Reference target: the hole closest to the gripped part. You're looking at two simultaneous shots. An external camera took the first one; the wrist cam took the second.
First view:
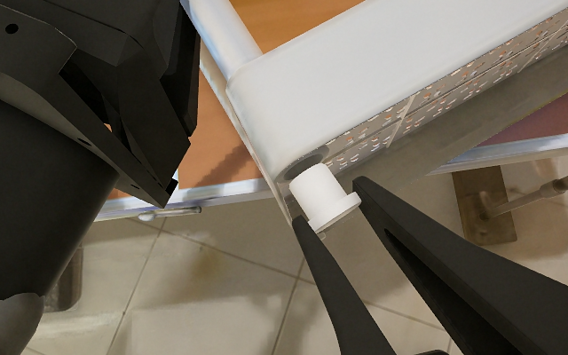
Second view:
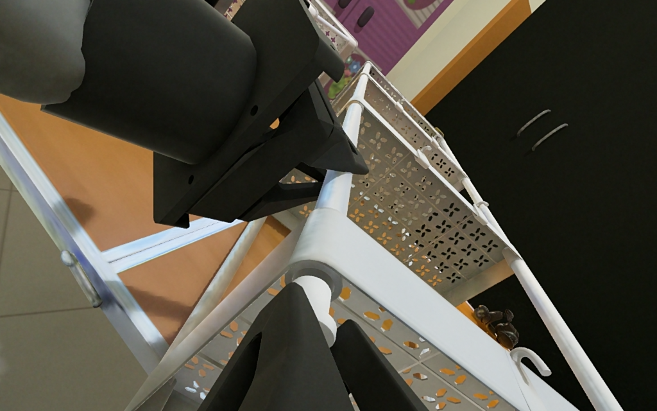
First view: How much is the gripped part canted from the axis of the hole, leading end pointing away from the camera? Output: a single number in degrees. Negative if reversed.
-3
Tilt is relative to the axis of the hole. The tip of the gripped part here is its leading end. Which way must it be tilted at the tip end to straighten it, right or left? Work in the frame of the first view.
right
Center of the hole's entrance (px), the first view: (303, 167)
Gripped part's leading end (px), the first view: (306, 174)
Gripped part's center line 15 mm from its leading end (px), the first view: (334, 216)
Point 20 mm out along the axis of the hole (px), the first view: (338, 224)
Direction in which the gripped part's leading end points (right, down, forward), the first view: [-0.54, -0.82, 0.21]
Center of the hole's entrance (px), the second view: (312, 284)
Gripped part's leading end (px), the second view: (310, 289)
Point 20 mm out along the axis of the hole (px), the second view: (298, 340)
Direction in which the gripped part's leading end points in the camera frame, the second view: [0.13, -0.56, 0.82]
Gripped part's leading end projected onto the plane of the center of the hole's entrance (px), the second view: (312, 283)
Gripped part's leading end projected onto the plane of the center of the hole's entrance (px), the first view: (301, 167)
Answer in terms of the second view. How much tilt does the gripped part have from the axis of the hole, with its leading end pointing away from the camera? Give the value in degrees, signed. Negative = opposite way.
-4
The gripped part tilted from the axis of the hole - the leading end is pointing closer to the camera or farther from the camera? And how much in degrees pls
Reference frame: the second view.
Closer, 4°
